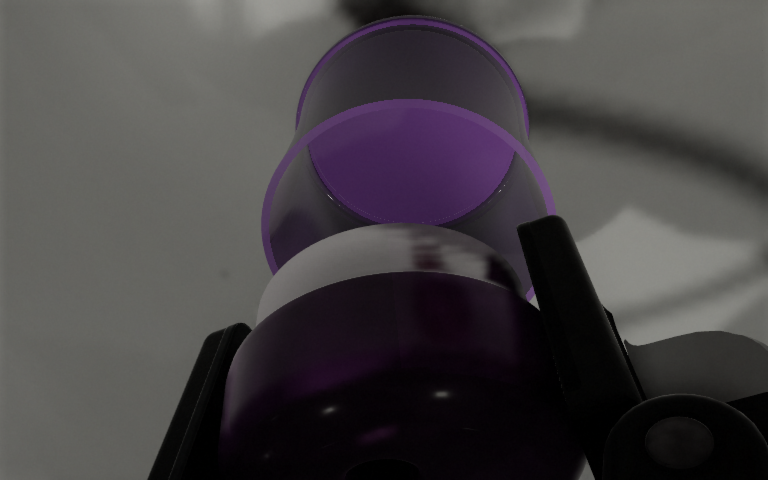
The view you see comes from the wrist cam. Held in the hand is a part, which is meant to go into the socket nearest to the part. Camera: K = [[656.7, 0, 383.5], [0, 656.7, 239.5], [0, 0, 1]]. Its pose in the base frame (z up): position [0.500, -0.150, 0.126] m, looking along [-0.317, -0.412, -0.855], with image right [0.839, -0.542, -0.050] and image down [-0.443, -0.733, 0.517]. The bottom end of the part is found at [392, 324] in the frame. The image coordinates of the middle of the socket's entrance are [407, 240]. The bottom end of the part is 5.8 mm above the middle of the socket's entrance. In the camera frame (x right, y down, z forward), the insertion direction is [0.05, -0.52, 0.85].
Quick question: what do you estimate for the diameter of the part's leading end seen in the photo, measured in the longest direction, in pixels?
269 px
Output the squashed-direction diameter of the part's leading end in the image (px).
178 px
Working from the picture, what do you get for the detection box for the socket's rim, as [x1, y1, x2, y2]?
[269, 107, 547, 347]
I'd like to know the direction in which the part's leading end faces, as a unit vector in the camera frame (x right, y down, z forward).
[-0.06, -0.67, 0.74]
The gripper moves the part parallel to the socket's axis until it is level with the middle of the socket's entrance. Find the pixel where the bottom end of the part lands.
[394, 301]
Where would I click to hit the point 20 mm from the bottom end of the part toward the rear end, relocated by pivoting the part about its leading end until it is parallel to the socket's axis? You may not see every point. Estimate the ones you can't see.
[386, 426]
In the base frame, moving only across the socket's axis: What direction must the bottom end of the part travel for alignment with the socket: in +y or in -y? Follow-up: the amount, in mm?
+y, 8.4 mm
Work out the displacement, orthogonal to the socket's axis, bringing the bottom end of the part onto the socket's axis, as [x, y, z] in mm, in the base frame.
[7.7, 8.4, 0.0]
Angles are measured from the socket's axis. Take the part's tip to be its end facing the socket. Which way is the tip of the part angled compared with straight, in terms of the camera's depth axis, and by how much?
Toward the camera, 11°
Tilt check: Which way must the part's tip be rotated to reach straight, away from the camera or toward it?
The tip must be rotated 11° away from the camera.
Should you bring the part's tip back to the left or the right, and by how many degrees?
The right, 7°
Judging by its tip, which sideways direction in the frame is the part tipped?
Left
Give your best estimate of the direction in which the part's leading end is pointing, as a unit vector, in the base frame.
[0.01, 0.22, -0.98]
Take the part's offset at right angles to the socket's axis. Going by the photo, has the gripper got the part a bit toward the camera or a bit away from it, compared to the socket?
A bit away from the camera, 11.2 mm.
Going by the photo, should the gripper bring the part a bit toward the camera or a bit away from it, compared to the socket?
A bit toward the camera, 11.2 mm.
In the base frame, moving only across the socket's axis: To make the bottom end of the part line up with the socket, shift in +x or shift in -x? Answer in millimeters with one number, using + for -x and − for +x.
-7.7
